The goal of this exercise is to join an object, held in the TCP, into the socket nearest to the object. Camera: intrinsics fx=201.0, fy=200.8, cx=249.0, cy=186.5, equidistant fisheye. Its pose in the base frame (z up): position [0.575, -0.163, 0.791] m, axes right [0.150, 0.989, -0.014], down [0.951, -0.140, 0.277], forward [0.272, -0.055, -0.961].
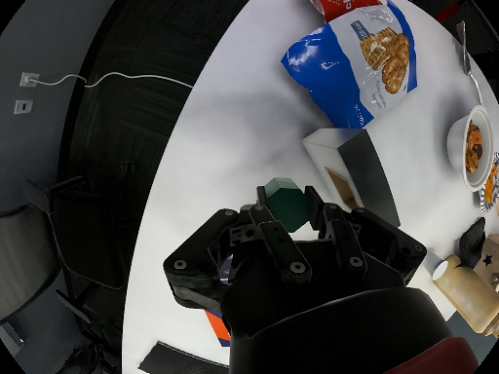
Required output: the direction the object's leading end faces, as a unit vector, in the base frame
[-0.54, 0.84, -0.03]
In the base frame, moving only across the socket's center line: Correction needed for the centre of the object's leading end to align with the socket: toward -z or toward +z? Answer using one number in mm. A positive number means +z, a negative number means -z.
-8.4
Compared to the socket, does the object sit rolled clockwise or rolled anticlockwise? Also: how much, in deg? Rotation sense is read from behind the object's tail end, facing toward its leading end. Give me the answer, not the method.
anticlockwise, 0.5°
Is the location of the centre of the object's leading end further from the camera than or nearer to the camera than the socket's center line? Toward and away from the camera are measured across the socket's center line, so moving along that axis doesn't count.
nearer
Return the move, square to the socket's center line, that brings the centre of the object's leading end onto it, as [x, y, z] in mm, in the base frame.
[29.2, 14.0, -8.4]
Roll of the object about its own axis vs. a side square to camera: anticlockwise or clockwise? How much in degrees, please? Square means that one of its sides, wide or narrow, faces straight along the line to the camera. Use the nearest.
clockwise, 20.8°
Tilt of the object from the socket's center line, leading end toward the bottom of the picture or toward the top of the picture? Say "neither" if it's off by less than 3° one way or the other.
up
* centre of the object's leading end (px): [300, 189]
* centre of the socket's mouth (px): [345, 193]
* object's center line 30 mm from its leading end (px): [273, 211]
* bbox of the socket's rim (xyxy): [327, 170, 363, 219]
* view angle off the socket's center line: 77.7°
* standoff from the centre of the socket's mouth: 36.0 mm
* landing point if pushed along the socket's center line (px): [334, 167]
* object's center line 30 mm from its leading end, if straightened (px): [270, 208]
